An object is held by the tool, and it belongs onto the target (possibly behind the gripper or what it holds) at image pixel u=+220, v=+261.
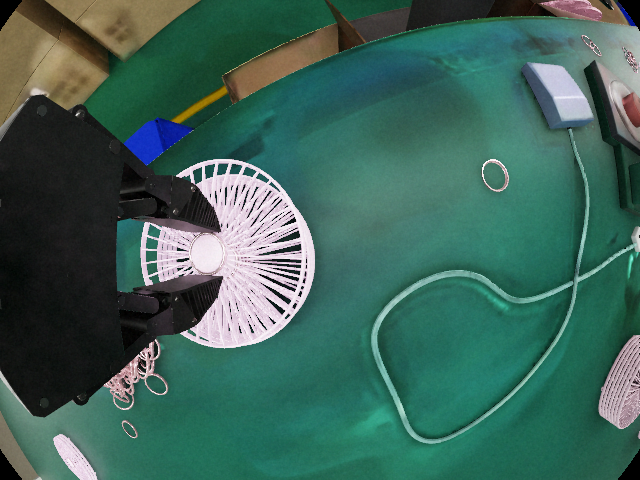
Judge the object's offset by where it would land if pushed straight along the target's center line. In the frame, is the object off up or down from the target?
up
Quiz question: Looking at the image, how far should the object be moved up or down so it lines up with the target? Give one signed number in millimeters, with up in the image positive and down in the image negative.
-6 mm
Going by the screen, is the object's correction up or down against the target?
The correction is down on the screen.
